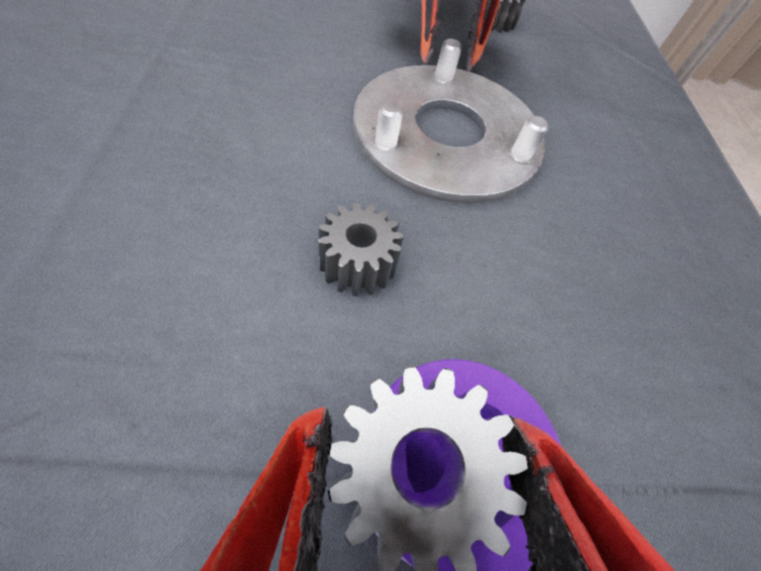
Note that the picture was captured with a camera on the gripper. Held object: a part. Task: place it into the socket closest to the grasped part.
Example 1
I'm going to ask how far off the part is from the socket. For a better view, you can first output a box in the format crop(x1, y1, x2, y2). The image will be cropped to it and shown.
crop(160, 131, 600, 571)
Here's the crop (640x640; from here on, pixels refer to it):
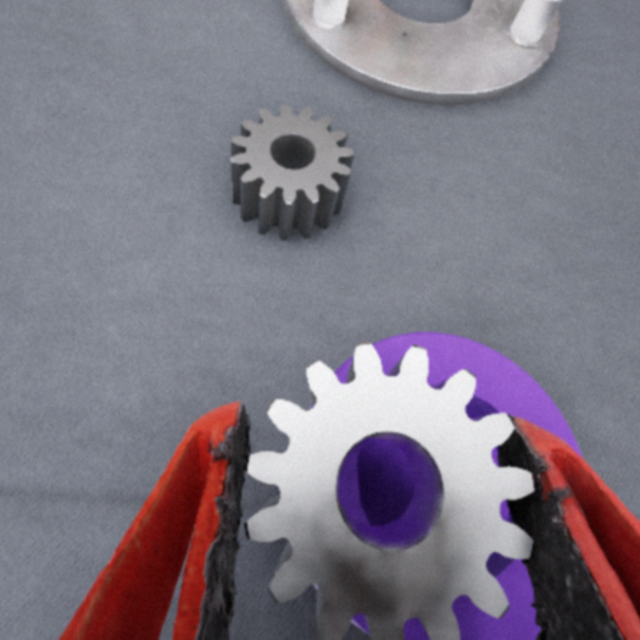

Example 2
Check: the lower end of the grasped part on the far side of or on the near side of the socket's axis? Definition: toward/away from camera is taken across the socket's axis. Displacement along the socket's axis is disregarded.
Near side

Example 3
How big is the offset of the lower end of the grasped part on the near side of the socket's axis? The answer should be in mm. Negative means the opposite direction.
22.9

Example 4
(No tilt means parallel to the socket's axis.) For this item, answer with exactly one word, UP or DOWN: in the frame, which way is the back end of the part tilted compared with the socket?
DOWN

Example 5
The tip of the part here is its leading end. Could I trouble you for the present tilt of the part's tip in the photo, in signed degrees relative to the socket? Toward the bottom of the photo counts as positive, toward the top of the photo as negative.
-5°

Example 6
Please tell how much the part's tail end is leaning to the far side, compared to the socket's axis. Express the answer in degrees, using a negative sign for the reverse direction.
-9

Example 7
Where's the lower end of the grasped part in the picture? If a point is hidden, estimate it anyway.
(374, 480)

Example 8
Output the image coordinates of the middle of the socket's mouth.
(447, 477)

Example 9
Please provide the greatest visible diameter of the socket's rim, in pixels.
206

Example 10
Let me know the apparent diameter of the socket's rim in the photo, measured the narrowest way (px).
172

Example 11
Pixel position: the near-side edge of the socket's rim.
(363, 512)

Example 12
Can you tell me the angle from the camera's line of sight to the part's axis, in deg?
6

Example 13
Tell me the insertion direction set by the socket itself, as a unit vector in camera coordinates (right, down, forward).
[-0.12, 0.50, 0.86]

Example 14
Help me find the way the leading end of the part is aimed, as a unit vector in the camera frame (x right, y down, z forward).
[0.00, 0.38, 0.93]

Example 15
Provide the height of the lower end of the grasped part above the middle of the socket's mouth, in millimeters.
26.3

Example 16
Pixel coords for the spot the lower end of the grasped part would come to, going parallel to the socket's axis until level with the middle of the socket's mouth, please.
(350, 492)
